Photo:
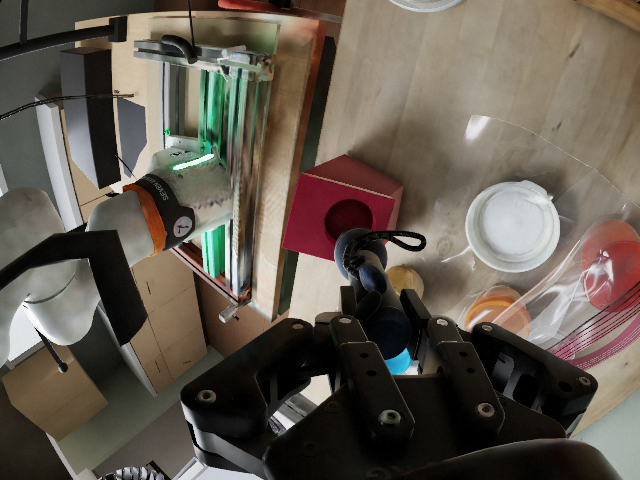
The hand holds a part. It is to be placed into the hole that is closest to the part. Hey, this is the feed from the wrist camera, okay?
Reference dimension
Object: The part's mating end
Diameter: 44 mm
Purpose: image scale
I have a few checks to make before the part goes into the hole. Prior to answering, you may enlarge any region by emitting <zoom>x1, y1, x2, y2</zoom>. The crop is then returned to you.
<zoom>280, 170, 470, 360</zoom>
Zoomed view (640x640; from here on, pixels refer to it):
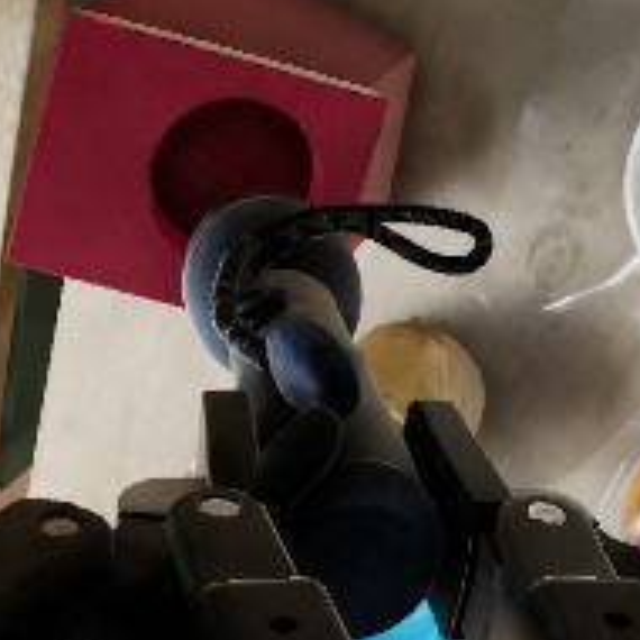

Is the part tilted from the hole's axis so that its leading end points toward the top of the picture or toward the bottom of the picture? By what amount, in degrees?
0°

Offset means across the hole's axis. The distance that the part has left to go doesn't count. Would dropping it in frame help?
No

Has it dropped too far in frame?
Yes

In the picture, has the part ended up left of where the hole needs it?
No

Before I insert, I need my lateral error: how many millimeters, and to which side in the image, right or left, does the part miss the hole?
7 mm, right

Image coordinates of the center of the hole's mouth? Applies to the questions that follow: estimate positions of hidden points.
(236, 186)

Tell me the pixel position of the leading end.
(265, 267)

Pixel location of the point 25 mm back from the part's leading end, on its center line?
(274, 295)

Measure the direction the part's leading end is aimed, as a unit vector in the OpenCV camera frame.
[0.03, -0.23, 0.97]

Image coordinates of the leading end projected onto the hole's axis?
(239, 195)

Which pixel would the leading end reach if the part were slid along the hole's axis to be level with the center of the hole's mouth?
(262, 255)
